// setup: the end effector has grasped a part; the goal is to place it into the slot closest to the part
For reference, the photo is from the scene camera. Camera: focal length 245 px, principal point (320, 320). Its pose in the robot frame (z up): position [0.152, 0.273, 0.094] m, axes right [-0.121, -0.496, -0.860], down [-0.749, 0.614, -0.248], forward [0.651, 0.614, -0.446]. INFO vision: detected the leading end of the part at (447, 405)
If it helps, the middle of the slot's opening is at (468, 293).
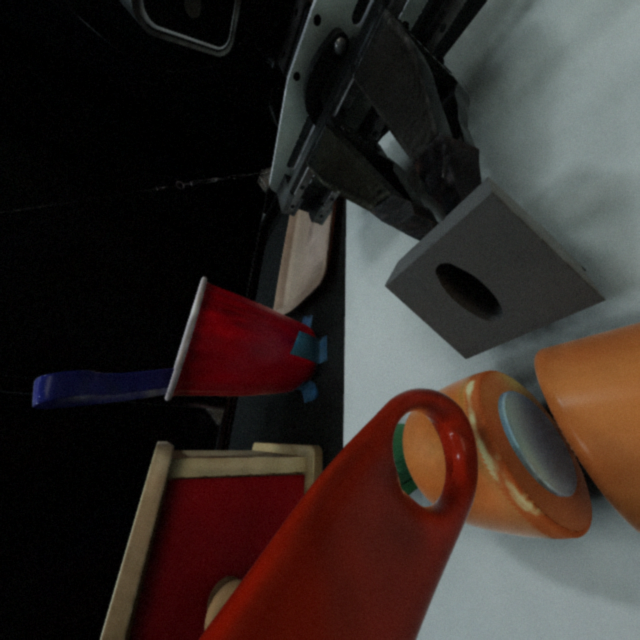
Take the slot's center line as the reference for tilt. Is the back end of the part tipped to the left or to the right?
left
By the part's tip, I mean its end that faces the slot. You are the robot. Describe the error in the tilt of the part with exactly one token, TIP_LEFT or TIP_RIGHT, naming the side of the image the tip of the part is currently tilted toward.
TIP_RIGHT
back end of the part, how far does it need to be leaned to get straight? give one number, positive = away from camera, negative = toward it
+7°
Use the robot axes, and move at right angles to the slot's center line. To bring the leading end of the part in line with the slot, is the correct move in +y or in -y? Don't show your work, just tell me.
-y
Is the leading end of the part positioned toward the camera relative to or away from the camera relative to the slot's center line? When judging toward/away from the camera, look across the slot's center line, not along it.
away
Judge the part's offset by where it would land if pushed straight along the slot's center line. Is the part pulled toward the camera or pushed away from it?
pushed
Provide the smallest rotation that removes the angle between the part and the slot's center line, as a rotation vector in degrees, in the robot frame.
[0, -14, 4]
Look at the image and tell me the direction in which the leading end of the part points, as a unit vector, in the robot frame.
[0.65, -0.19, -0.73]
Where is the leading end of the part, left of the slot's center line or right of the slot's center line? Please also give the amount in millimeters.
2.8 mm left
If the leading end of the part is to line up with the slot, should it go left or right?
right
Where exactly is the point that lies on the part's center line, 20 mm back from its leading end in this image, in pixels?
(410, 479)
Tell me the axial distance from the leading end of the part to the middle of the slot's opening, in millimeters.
33.4
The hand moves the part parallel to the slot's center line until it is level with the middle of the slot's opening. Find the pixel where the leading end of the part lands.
(455, 321)
